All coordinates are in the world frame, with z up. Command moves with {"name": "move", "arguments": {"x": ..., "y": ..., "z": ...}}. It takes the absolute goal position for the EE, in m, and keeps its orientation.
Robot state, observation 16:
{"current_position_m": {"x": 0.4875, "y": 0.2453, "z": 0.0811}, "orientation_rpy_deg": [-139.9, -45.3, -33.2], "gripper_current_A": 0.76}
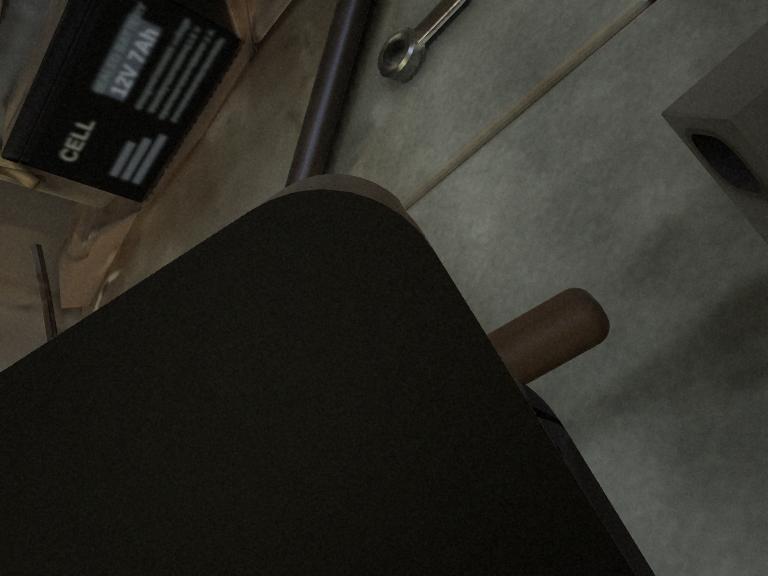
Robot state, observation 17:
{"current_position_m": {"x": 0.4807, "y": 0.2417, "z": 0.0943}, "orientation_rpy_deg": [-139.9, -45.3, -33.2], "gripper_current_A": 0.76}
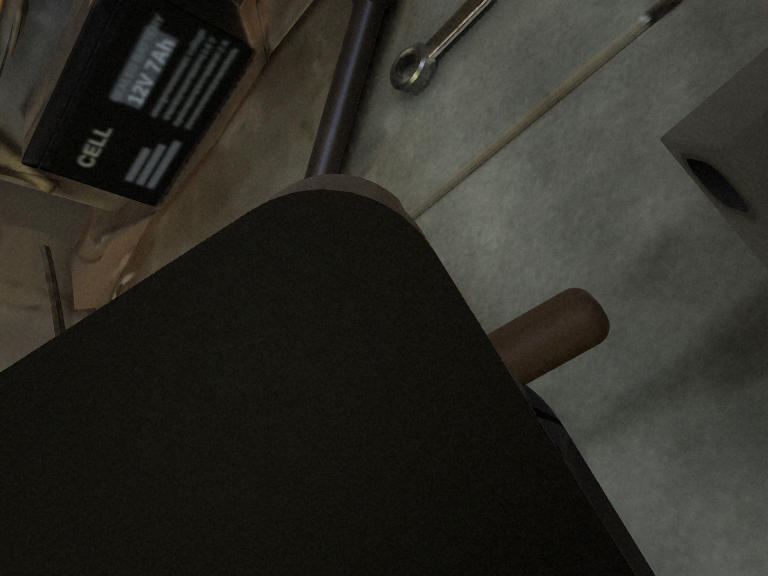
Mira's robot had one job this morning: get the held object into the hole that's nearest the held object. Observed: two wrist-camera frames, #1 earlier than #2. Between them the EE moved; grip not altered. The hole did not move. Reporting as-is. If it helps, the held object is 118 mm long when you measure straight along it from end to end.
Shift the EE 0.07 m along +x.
{"name": "move", "arguments": {"x": 0.5507, "y": 0.2417, "z": 0.0943}}

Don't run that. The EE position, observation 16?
{"x": 0.4875, "y": 0.2453, "z": 0.0811}

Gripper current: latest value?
0.76 A
